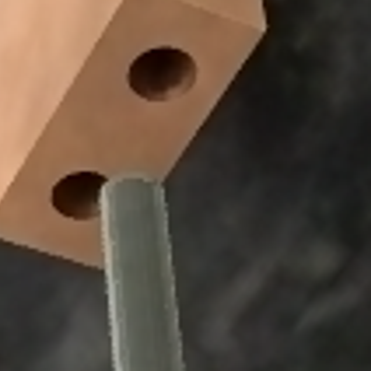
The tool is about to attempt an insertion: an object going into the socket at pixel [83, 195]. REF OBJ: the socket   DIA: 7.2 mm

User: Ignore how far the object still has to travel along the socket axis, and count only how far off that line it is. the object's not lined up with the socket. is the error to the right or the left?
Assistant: to the right

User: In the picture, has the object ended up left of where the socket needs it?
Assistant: No

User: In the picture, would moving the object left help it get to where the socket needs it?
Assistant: Yes

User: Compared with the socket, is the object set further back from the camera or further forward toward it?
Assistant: Further forward

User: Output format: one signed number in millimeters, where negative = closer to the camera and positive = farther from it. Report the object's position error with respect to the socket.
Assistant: -8
